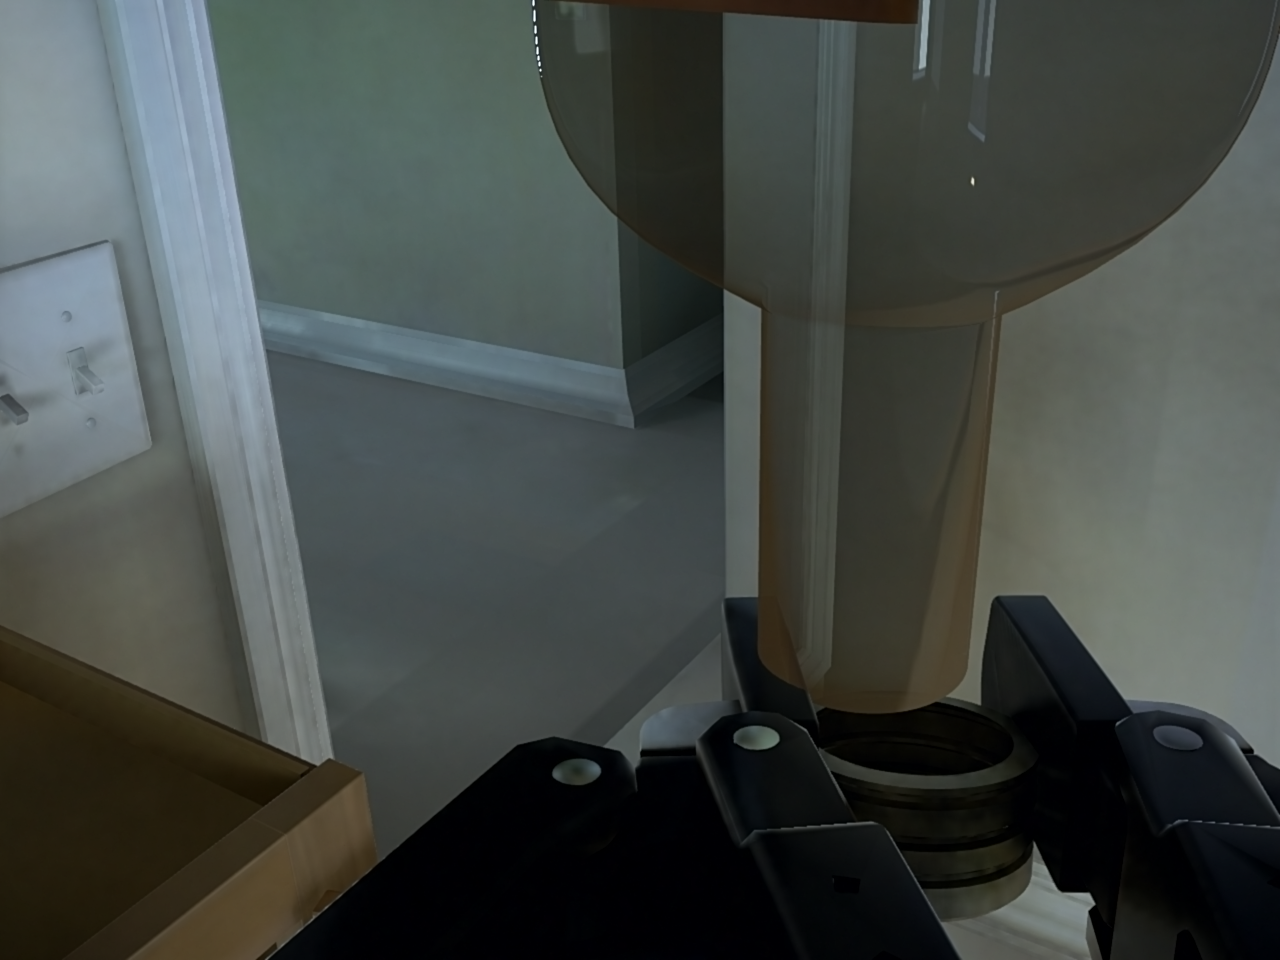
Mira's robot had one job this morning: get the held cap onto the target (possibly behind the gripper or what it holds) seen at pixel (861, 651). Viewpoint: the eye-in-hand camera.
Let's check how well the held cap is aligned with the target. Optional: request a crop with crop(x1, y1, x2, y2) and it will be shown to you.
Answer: crop(660, 350, 1270, 960)
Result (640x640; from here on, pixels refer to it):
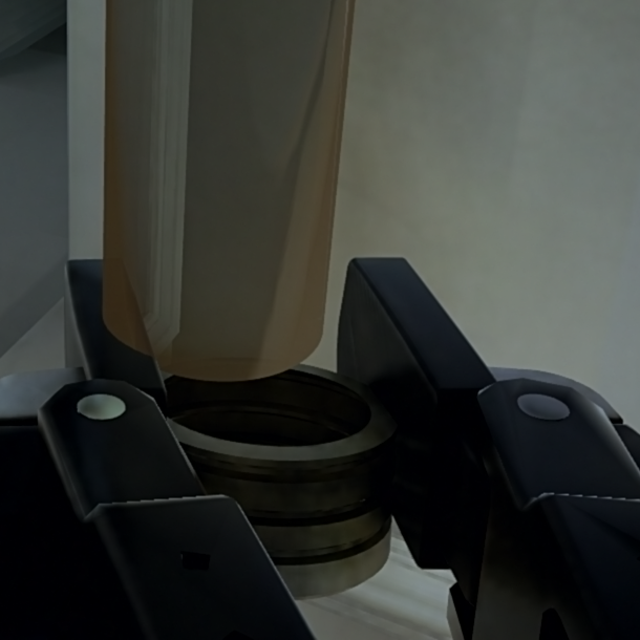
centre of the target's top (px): (211, 316)
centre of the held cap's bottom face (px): (260, 402)
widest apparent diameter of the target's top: 222 px
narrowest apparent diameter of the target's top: 120 px
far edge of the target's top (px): (216, 260)
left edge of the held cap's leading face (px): (128, 391)
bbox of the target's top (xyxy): [102, 260, 323, 381]
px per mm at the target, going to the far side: 4.8
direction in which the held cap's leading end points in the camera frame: [0.00, -0.98, -0.19]
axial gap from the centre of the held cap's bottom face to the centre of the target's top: 10.9 mm
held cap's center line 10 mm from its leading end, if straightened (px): (255, 470)
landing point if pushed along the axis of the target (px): (266, 323)
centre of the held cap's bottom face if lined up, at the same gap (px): (207, 394)
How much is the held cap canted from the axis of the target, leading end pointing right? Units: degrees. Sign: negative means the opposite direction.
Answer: -1
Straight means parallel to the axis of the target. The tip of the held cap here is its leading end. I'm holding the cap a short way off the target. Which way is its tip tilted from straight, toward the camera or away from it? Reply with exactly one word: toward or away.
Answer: away
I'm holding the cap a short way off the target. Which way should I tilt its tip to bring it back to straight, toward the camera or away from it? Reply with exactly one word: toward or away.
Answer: toward
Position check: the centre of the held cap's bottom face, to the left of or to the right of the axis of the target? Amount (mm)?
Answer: right, 6.2 mm
